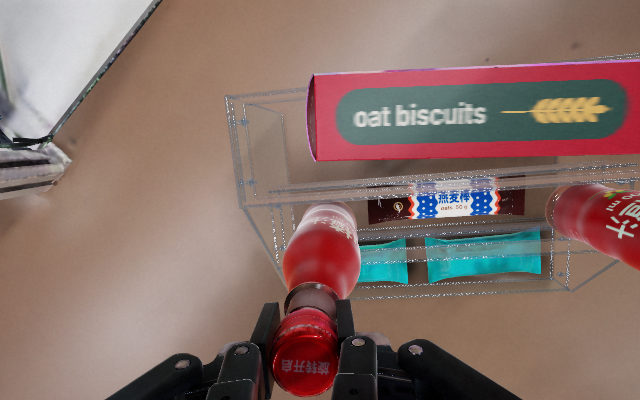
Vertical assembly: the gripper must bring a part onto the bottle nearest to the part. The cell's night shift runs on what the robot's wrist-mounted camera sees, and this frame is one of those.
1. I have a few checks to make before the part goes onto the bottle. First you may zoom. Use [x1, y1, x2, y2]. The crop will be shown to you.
[240, 270, 370, 400]
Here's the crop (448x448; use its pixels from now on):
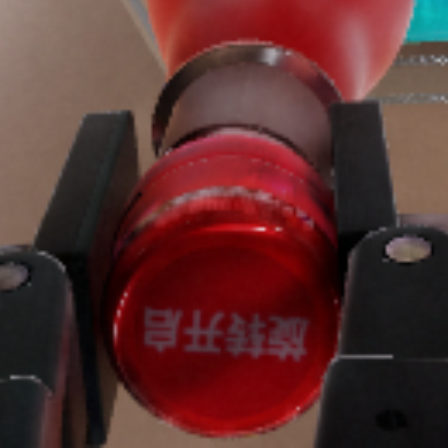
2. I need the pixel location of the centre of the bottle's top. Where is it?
(237, 207)
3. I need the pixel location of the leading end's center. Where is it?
(232, 239)
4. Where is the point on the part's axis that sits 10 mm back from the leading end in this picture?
(229, 284)
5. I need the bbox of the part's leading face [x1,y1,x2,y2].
[119, 132, 344, 344]
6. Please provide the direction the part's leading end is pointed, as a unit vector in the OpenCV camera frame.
[0.00, -0.11, 0.99]
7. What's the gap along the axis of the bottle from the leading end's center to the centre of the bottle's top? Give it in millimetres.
4.4 mm
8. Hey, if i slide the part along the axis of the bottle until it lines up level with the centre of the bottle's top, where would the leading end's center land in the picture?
(236, 219)
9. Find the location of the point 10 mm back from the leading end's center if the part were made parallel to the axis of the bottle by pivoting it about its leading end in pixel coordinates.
(222, 290)
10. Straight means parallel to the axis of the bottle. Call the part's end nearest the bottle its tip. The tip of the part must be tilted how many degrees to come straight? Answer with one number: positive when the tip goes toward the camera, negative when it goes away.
+5°
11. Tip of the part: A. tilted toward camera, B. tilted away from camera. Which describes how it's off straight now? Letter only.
B
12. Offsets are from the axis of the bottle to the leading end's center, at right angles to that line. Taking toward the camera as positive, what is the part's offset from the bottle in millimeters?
-1.7 mm
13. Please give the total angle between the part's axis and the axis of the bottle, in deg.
7
